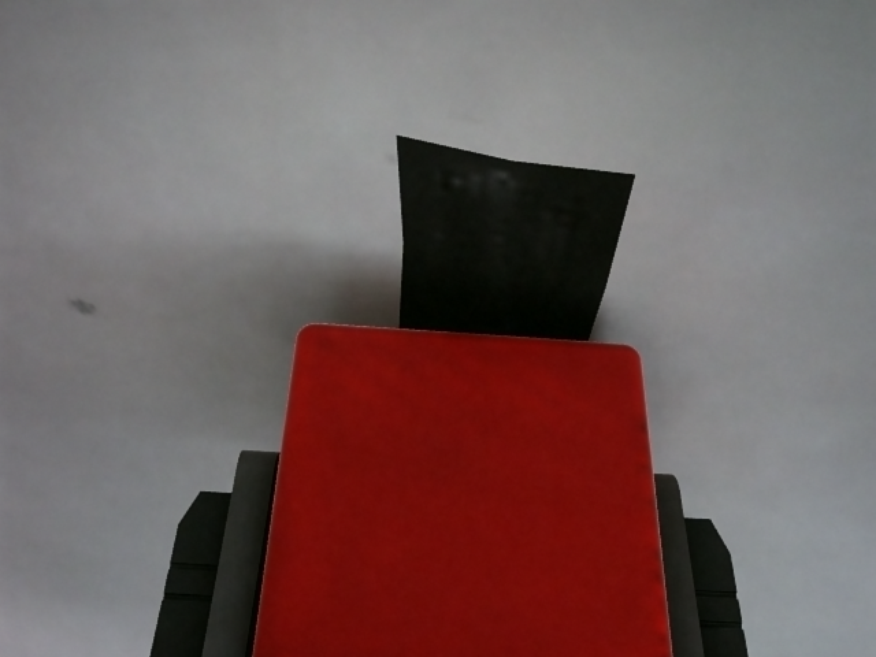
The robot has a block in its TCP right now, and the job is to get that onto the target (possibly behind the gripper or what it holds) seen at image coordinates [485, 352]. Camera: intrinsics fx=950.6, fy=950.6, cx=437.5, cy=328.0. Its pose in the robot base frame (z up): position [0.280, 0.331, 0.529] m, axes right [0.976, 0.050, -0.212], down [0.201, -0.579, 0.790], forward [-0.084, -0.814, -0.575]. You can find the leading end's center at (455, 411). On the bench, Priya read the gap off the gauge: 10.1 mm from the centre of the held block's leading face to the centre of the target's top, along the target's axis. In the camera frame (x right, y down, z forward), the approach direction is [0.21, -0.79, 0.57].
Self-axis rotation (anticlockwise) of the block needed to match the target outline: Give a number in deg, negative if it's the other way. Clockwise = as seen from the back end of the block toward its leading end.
+2

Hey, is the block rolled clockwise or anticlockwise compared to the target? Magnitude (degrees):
Clockwise, 2 deg

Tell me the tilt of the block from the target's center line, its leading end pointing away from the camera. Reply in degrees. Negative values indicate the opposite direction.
-1

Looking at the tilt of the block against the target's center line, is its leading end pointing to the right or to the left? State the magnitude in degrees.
Left, 11 deg

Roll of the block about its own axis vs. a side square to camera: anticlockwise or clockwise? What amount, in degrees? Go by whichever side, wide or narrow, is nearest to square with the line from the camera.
Clockwise, 5 deg

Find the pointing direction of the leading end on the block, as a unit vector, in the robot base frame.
[-0.18, 0.03, -0.98]

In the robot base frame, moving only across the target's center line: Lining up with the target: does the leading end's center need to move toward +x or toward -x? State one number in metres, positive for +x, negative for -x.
+0.003

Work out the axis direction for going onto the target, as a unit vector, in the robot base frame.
[0.00, 0.00, -1.00]

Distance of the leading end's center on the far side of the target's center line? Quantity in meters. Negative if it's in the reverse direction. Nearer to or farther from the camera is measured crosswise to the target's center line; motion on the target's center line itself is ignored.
+0.003

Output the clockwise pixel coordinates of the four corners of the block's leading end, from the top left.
(298, 315), (641, 338), (574, 484), (311, 468)

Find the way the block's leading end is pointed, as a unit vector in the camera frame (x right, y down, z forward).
[0.03, -0.83, 0.56]

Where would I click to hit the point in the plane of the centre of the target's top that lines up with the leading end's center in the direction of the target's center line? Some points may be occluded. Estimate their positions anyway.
(468, 359)

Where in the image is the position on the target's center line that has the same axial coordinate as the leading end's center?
(473, 405)

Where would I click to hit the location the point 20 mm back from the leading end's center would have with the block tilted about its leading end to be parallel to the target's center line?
(427, 529)
